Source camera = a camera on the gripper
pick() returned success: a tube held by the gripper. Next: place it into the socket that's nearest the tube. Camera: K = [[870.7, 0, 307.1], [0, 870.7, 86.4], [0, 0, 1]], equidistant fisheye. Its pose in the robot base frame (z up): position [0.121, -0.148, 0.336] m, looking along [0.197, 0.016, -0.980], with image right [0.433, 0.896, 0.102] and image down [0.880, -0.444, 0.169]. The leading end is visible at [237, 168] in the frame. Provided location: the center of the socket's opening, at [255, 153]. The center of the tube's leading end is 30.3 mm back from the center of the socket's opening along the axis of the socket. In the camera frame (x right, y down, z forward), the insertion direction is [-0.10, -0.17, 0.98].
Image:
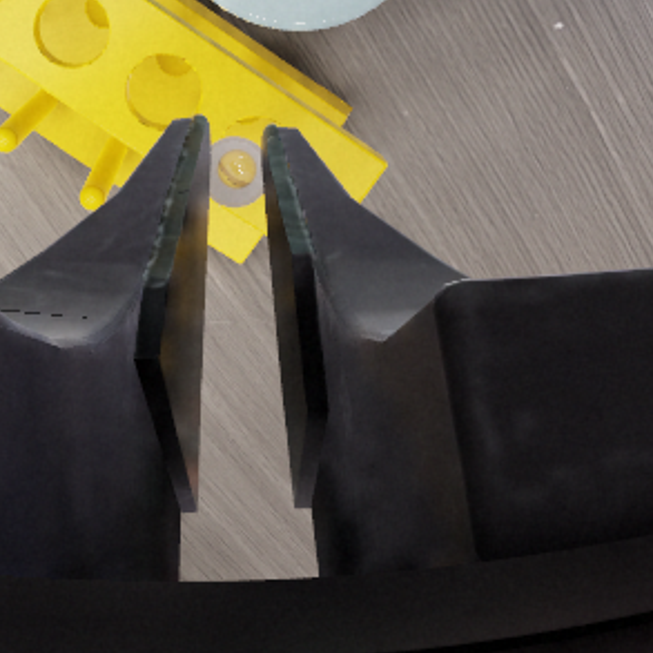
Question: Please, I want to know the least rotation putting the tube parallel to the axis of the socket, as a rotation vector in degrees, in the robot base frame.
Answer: [5, 14, 0]
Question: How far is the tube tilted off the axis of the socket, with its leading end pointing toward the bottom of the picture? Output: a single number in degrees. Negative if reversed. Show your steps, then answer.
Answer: Leading end at [237, 168]
50 mm back along its center line: [235, 170]
If it were straight, that would be at [243, 234]
The difference has a component of 61.3 px toward the top of the picture
At about 4.82 px/mm, that's 61.3 / 4.82 = 12.7 mm
Its back end leans asin(12.7 / 50) = 15° that way, so its leading end points toward the bottom of the picture
Answer: 15
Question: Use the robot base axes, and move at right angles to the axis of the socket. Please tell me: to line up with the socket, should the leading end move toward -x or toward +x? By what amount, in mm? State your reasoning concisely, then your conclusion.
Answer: Move to the right ≈ 6.0 mm, along [0.43, 0.90, 0.00]
Move toward the bottom of the picture ≈ 3.8 mm, along [0.90, -0.43, 0.00]
x: 6.0 × 0.43 + 3.8 × 0.9 = 6.0 mm
Answer: +x, 6.0 mm
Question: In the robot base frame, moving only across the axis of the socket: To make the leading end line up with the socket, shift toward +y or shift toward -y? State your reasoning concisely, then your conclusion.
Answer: Move to the right ≈ 6.0 mm, along [0.43, 0.90, 0.00]
Move toward the bottom of the picture ≈ 3.8 mm, along [0.90, -0.43, 0.00]
y: 6.0 × 0.9 + 3.8 × -0.43 = 3.8 mm
Answer: +y
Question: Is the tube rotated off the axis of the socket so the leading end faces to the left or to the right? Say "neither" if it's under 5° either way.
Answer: neither
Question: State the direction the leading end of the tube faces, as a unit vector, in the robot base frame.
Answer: [0.24, -0.09, -0.97]
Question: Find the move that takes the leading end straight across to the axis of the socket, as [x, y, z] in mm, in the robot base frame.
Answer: [6.0, 3.8, 0.0]
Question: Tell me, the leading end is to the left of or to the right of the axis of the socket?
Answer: Left
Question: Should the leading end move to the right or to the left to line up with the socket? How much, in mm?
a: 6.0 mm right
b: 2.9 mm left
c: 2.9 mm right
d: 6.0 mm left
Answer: a
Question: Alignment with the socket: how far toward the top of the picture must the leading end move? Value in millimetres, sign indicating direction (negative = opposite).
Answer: -3.8
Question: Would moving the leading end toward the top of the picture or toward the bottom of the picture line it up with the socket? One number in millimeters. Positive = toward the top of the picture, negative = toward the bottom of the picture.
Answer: -3.8
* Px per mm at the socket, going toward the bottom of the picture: 3.4
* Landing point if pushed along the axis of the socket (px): [234, 141]
